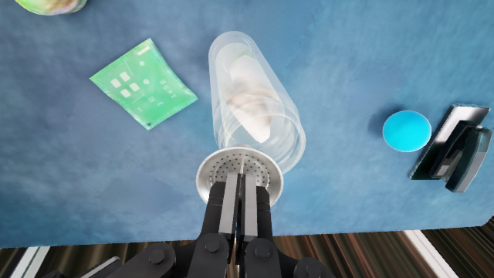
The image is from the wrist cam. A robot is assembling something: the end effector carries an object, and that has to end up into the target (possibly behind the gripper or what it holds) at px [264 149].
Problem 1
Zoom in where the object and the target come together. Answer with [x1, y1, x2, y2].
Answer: [120, 30, 340, 250]
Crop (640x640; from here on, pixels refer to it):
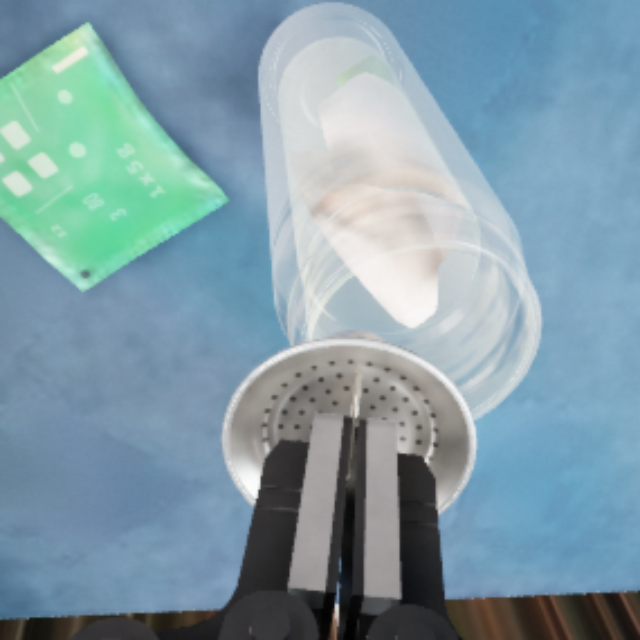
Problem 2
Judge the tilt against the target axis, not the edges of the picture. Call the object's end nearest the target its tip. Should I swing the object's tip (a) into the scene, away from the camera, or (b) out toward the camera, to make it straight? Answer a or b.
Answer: b
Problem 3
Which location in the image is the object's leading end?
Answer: [354, 370]
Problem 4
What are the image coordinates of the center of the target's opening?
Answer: [421, 347]
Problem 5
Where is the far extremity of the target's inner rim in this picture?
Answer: [439, 426]
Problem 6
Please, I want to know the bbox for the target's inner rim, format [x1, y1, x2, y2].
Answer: [309, 250, 529, 431]
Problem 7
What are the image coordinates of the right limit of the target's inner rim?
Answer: [528, 319]
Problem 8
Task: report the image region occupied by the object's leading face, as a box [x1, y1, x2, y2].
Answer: [305, 327, 403, 411]
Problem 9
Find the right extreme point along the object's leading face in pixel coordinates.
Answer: [402, 361]
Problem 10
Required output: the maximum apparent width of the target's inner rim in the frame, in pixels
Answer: 223
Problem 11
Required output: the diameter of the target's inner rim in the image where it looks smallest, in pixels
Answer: 175
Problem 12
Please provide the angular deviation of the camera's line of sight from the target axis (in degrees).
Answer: 38
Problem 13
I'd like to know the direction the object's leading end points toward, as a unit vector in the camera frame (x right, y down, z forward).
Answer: [0.02, -0.47, 0.88]
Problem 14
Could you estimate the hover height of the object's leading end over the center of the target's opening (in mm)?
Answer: 5
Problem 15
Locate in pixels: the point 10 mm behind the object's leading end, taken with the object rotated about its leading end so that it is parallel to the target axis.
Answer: [360, 401]
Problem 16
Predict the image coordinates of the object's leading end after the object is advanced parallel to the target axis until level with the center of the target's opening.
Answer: [351, 357]
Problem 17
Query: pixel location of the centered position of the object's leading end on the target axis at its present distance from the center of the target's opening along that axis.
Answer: [425, 361]
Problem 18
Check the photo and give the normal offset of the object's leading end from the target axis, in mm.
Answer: 15
